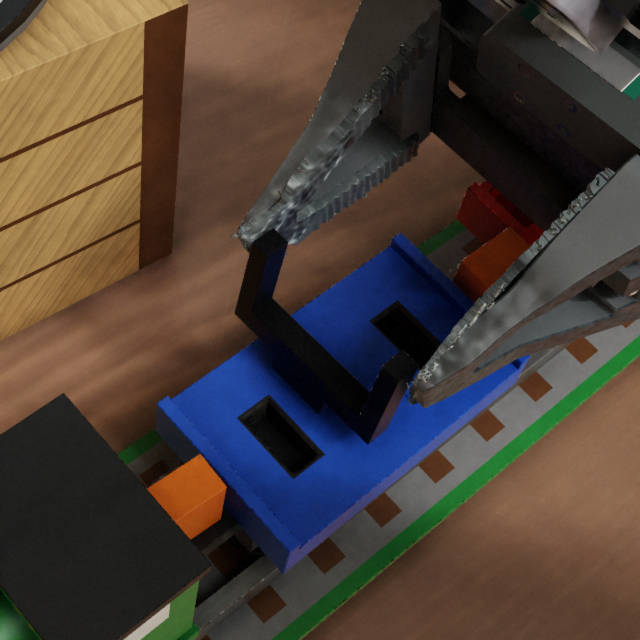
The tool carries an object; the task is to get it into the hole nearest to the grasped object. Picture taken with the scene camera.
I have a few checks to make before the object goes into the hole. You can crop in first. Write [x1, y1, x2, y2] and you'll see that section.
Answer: [170, 250, 460, 540]
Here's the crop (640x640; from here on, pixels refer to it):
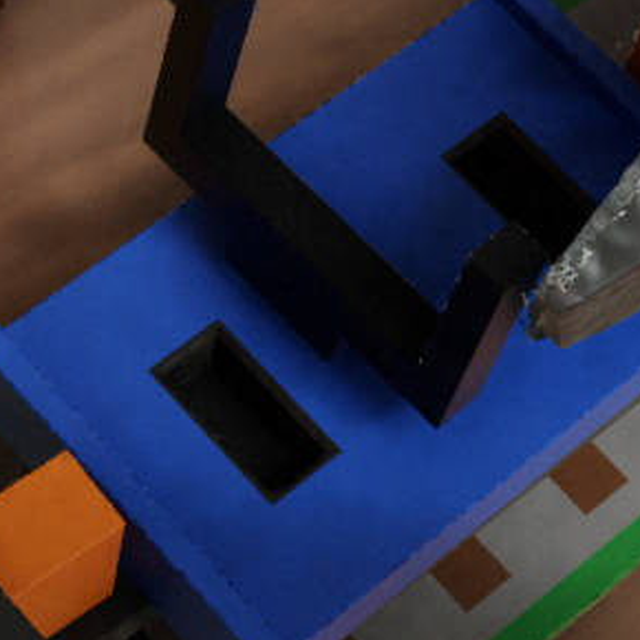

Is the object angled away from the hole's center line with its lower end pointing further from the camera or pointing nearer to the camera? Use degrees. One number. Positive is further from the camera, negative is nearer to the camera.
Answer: -3

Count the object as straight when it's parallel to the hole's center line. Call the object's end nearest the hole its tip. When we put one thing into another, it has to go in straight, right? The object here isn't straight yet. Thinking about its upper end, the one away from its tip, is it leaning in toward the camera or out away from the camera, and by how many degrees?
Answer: Out away from the camera, 3 degrees.

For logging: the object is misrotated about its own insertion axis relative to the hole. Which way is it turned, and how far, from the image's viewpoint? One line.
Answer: counterclockwise 2 degrees

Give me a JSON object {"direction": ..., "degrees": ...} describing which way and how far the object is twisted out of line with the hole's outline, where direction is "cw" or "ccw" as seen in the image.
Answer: {"direction": "ccw", "degrees": 2}

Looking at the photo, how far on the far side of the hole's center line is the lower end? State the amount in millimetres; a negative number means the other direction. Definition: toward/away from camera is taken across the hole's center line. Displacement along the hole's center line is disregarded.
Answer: +16.1

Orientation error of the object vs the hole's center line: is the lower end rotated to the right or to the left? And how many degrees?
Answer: left, 3°

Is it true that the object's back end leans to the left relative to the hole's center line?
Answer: no
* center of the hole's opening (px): x=244, y=410
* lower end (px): x=293, y=301
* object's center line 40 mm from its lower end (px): x=357, y=129
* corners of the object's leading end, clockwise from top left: x=222, y=266, x=262, y=236, x=365, y=337, x=325, y=368
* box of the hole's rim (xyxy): [159, 329, 330, 494]
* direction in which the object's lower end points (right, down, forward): [-0.20, 0.55, 0.81]
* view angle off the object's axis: 32°
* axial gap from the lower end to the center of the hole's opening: 1.7 mm
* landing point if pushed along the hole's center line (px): x=292, y=307
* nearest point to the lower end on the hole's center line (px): x=245, y=404
